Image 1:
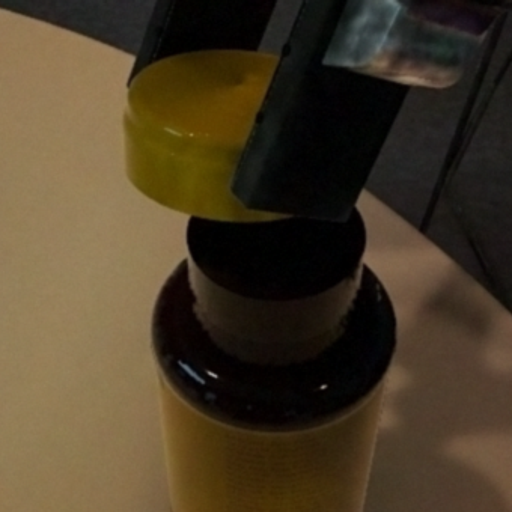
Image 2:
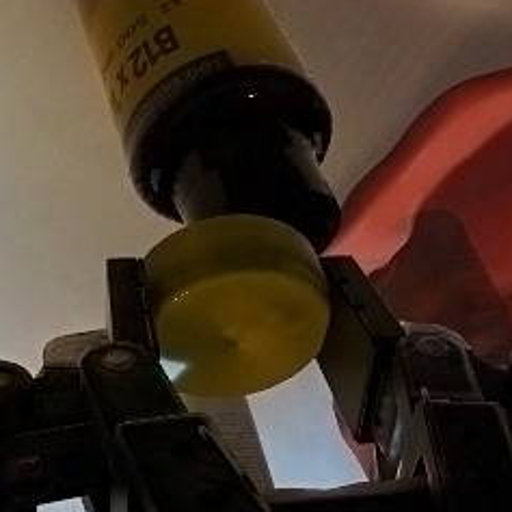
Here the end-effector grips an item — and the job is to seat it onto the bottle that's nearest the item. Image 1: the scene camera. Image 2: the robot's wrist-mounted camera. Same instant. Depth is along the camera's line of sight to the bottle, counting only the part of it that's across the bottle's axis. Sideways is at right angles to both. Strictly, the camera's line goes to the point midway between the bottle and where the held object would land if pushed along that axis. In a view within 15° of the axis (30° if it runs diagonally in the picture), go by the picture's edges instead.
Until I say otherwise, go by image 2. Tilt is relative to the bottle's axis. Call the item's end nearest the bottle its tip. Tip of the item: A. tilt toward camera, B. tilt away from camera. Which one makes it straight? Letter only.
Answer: A
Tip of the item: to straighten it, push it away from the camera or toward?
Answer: Toward
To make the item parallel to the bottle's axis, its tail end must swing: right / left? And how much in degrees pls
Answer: 4° right
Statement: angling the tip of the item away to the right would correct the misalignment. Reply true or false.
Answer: false
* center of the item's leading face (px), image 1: (231, 163)
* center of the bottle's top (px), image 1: (275, 232)
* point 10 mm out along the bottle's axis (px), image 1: (276, 192)
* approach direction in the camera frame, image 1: [0.07, 0.65, 0.76]
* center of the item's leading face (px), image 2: (225, 288)
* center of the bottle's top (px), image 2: (271, 241)
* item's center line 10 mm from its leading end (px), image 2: (233, 323)
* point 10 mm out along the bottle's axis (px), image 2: (286, 279)
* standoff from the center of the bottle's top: 7.9 mm
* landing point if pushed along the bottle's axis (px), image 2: (215, 257)
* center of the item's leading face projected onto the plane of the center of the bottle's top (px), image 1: (231, 195)
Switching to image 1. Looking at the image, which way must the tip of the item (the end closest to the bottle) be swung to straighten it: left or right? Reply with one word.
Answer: right
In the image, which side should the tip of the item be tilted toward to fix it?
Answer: Right
